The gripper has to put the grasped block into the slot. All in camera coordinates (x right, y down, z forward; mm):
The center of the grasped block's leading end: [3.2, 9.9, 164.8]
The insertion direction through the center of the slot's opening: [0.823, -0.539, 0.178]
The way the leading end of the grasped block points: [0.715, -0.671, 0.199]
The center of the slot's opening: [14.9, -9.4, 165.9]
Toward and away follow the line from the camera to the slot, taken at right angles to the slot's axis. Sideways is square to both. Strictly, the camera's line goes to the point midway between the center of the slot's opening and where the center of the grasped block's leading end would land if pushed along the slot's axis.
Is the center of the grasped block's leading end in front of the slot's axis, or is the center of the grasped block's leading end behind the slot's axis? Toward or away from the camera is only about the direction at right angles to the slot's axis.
behind

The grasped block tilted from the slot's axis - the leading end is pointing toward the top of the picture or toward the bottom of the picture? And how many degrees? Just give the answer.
10° up

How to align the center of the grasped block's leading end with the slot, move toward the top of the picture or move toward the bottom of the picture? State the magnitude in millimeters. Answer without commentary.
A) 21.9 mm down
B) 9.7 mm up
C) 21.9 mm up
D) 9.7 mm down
B

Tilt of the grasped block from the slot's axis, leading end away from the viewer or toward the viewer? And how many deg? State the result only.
1° away
